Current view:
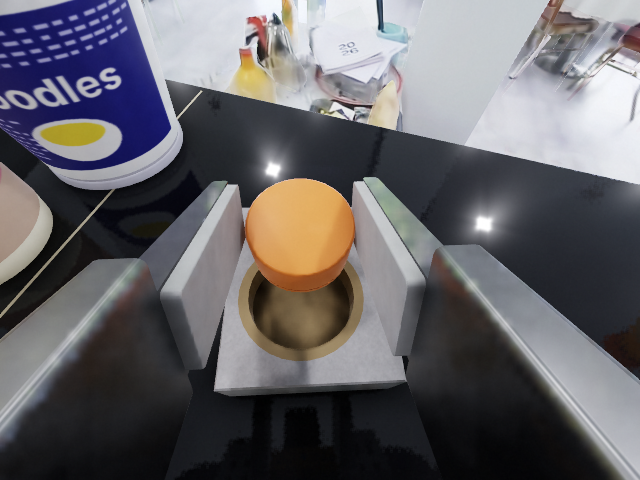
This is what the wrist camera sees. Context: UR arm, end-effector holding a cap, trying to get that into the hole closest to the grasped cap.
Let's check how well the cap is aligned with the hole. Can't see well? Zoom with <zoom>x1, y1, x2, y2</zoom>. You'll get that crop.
<zoom>180, 170, 430, 420</zoom>
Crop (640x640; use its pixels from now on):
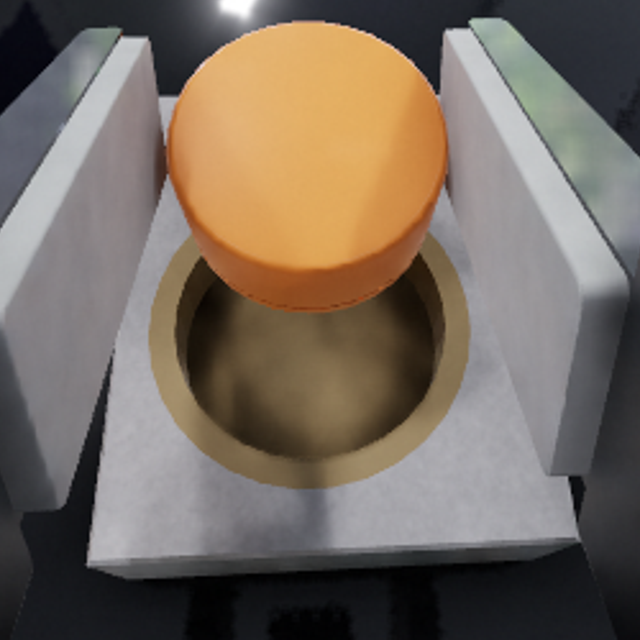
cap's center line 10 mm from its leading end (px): (309, 163)

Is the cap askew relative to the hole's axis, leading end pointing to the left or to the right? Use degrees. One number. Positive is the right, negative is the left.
0
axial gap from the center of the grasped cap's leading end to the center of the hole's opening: 12 mm
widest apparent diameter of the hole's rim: 270 px
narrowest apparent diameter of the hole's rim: 256 px
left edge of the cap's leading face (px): (188, 196)
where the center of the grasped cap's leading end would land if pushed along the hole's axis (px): (311, 236)
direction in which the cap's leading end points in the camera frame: [-0.05, 0.40, 0.92]
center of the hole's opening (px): (311, 318)

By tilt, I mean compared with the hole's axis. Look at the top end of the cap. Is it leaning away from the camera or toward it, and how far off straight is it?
Toward the camera, 8 degrees
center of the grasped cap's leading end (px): (310, 194)
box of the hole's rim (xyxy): [174, 202, 444, 458]

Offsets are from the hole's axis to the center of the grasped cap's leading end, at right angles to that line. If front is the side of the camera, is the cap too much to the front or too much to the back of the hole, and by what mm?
Too much to the back, 13 mm.

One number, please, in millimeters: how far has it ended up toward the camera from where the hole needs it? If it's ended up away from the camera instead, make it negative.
-13 mm
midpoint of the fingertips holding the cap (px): (301, 101)
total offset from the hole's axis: 13 mm
